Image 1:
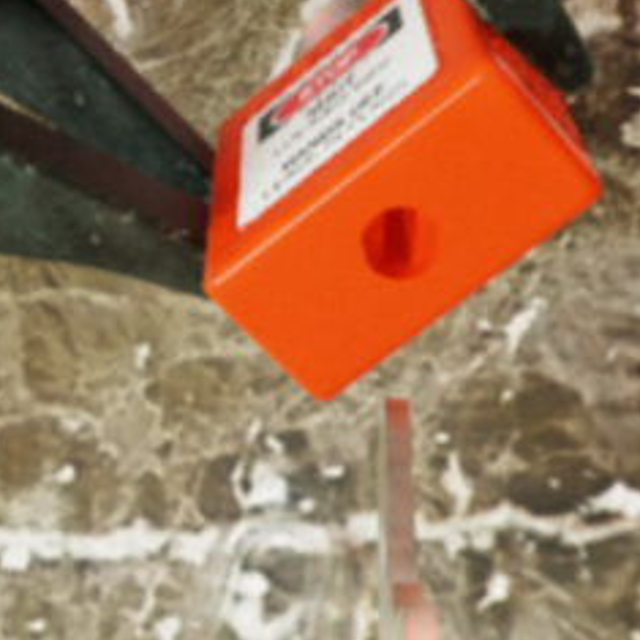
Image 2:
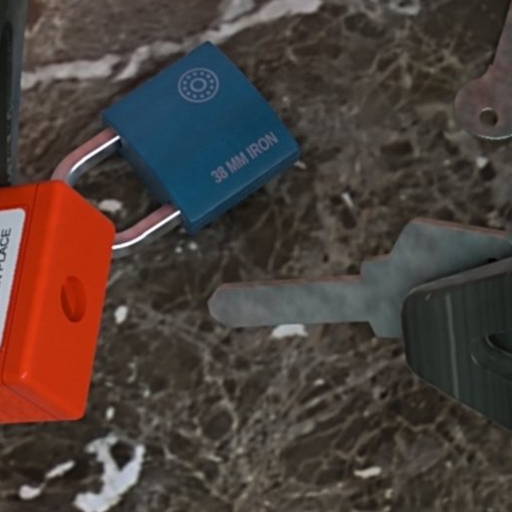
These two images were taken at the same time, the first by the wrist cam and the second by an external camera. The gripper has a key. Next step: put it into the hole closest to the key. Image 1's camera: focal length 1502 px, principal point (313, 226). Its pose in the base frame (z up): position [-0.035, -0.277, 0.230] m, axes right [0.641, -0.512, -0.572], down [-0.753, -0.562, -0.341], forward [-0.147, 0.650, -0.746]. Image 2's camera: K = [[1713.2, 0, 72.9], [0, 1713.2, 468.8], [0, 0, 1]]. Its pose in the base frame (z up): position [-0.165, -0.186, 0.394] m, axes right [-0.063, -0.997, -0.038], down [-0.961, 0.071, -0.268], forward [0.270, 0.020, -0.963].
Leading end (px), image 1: (392, 415)
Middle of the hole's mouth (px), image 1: (401, 243)
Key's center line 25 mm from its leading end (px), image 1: (398, 607)
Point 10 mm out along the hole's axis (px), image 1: (409, 289)
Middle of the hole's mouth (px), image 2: (73, 299)
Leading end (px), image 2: (211, 306)
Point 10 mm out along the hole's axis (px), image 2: (121, 294)
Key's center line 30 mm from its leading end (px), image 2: (373, 296)
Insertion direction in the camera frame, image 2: [-0.83, 0.03, 0.56]
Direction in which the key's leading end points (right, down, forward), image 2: [-0.80, -0.01, 0.60]
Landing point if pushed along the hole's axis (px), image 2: (70, 319)
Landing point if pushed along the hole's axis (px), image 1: (372, 265)

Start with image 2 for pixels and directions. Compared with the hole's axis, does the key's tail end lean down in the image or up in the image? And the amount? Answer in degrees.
Down, 1°

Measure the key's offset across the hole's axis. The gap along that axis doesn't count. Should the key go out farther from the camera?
Yes

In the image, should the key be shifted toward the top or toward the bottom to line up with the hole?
Toward the top

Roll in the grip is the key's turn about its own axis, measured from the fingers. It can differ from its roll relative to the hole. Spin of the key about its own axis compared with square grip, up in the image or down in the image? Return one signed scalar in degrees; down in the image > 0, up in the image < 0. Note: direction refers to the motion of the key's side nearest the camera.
-3
